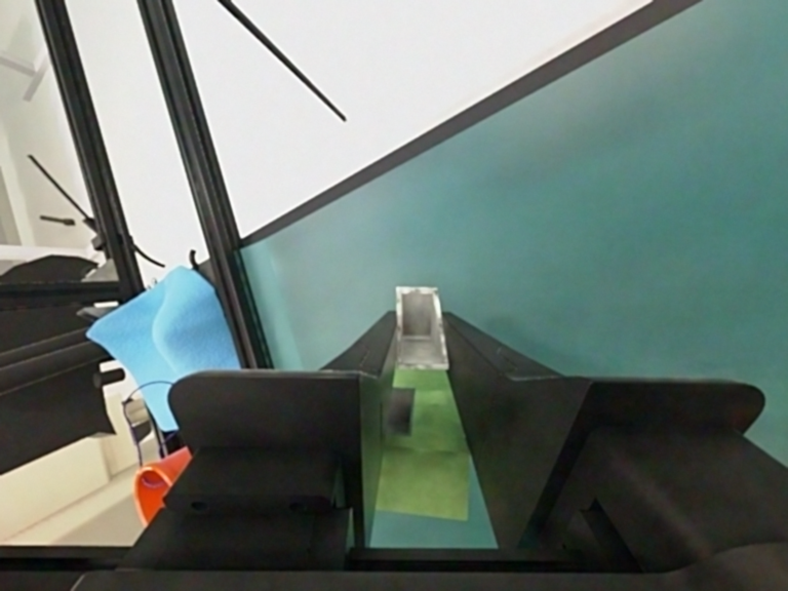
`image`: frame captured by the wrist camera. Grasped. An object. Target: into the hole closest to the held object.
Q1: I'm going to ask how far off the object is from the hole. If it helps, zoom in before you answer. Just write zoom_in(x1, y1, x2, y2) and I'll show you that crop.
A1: zoom_in(270, 250, 520, 500)
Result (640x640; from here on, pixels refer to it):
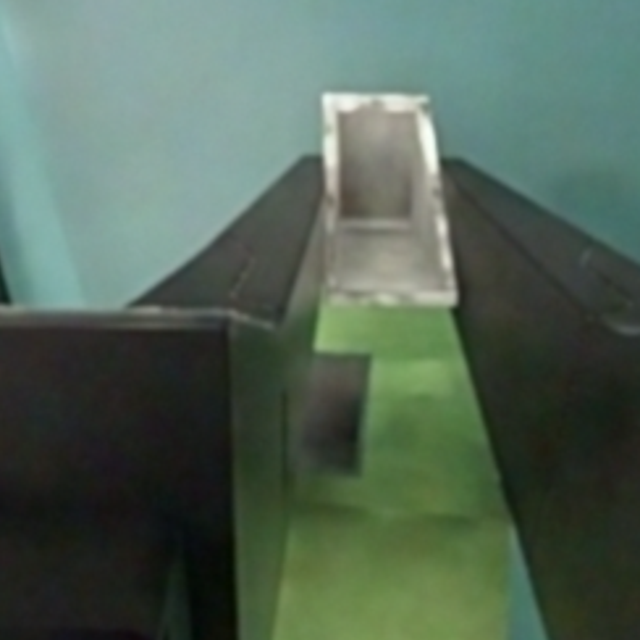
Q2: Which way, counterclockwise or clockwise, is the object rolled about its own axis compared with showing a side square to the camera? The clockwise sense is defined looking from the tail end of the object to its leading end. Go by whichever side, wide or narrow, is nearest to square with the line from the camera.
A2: Counterclockwise
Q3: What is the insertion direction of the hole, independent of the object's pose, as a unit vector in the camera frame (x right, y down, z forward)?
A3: [-0.01, 0.99, 0.10]
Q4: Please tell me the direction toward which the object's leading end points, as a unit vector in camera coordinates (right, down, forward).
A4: [-0.01, 0.99, 0.13]
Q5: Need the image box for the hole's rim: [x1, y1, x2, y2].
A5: [216, 351, 366, 469]
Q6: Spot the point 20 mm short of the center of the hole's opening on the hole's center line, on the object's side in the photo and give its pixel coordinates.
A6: [302, 280]
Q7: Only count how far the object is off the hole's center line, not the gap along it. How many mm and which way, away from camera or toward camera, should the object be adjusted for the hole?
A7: 5.3 mm toward the camera.
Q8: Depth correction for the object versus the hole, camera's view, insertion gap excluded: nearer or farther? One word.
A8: nearer
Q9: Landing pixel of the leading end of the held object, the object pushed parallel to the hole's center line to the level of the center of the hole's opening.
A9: [377, 386]
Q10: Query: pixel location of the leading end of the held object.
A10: [379, 269]
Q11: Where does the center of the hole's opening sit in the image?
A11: [302, 400]
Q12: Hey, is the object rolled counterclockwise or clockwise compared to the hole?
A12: Counterclockwise
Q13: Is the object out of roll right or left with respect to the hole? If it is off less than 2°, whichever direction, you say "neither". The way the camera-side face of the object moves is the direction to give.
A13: Right
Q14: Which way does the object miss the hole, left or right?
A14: right
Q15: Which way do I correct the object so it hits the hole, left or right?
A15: left
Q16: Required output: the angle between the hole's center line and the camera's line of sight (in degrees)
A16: 60
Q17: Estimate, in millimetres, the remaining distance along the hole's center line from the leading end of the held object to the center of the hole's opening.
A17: 20.3 mm
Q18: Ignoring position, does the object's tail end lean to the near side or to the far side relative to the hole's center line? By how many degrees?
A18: 1° to the near side
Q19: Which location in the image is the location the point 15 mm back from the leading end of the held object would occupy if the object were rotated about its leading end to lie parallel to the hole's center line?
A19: [381, 179]
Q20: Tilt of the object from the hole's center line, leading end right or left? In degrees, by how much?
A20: 0°
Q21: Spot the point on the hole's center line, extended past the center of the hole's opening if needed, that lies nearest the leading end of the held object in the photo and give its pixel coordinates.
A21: [302, 278]
